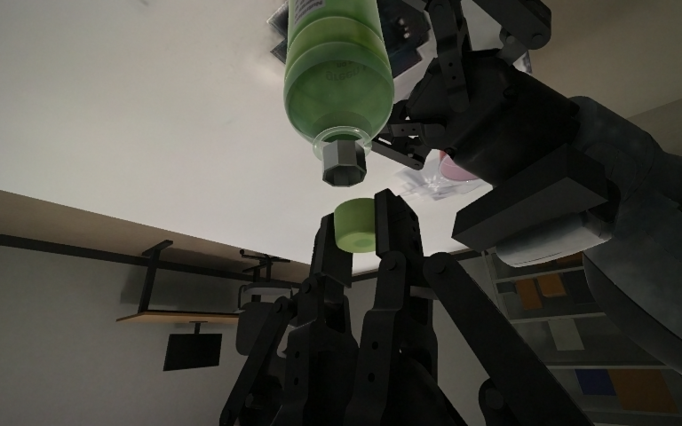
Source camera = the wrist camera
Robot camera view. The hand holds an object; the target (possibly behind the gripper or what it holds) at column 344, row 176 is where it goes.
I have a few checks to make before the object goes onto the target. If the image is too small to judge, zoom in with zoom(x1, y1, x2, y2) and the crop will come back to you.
zoom(290, 120, 420, 250)
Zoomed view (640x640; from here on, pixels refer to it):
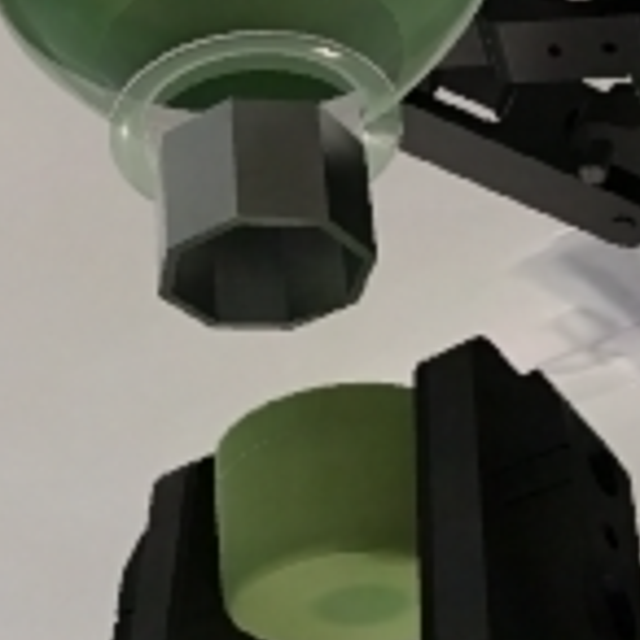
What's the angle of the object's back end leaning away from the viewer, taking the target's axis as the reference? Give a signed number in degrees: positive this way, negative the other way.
-5
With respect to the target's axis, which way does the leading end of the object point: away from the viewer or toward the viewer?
away
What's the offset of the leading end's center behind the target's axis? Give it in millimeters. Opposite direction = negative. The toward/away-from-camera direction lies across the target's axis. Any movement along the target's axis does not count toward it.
11.6
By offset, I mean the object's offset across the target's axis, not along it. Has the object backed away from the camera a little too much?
Yes
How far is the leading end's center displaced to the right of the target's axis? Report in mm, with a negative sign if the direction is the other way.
7.2
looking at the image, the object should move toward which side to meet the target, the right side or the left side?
the left side
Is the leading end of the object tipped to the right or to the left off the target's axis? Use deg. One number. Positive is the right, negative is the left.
0
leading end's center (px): (348, 455)
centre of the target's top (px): (266, 277)
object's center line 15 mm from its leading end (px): (359, 579)
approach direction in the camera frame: [-0.05, -0.91, 0.42]
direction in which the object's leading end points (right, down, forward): [-0.04, -0.86, 0.50]
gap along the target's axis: 16.3 mm
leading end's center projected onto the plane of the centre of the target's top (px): (336, 325)
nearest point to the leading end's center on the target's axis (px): (275, 413)
